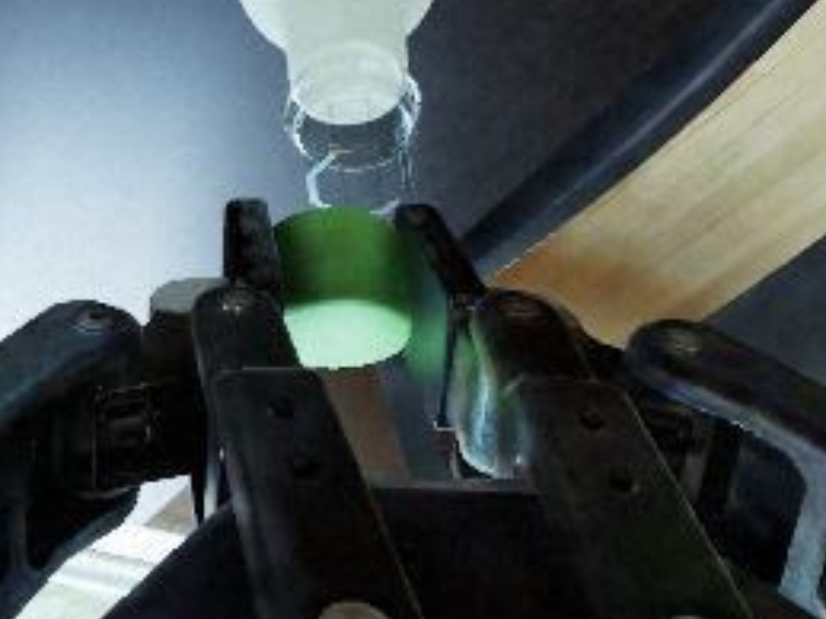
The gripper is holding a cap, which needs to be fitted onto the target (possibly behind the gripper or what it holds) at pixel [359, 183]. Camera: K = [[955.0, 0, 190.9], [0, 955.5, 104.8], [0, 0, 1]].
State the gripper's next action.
Tilt the cap's back end 6° nearer to the camera, pivoting on its leading end. Shift the cap 6 mm to the right. Then guide it straight on.
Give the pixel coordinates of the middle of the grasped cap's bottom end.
(330, 245)
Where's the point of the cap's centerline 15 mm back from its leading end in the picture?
(337, 323)
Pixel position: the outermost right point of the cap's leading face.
(404, 240)
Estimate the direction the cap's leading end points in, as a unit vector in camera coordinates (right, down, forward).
[0.02, -0.77, 0.64]
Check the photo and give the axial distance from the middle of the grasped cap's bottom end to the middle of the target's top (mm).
14 mm
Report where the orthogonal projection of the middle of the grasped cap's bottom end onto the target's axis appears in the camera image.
(366, 243)
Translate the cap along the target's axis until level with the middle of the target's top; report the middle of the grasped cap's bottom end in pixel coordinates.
(326, 185)
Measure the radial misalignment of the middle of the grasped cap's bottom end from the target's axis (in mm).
6 mm
